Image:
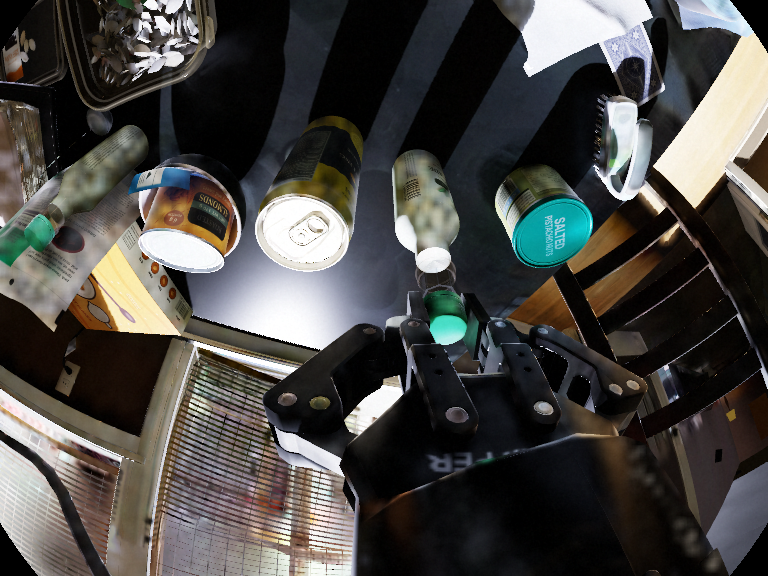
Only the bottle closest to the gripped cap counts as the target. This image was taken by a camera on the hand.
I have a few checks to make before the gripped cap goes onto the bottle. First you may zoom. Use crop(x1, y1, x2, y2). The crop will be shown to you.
crop(380, 240, 480, 340)
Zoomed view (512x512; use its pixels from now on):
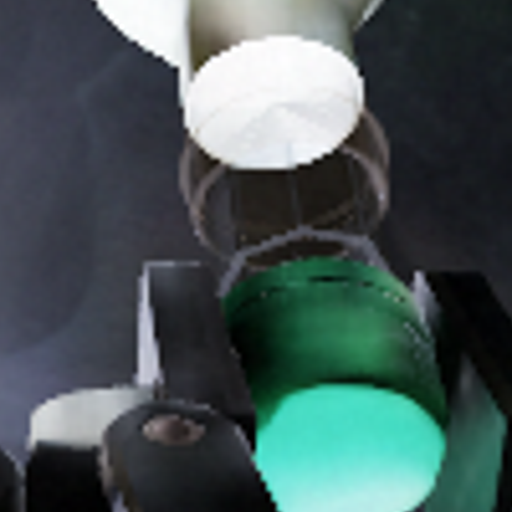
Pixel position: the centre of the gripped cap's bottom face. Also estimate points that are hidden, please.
[312, 344]
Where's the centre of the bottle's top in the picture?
[302, 288]
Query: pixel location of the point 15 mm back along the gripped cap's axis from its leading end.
[329, 445]
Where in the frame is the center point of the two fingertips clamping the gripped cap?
[306, 348]
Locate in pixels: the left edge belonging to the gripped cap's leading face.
[198, 363]
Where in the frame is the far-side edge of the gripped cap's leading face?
[324, 422]
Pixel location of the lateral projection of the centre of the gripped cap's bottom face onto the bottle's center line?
[313, 358]
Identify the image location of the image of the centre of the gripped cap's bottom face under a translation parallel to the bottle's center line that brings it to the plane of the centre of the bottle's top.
[301, 273]
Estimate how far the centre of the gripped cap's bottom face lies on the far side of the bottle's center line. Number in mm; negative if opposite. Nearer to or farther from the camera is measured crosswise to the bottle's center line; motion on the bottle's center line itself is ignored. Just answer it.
-2.5
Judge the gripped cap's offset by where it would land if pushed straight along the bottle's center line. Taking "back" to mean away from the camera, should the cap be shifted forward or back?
back
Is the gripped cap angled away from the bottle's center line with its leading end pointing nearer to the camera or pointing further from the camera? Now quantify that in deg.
Further, 8°
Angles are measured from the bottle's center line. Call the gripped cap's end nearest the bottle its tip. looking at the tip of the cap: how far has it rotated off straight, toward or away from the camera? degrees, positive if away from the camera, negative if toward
+8°
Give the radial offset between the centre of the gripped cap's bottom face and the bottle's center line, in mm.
2.5 mm
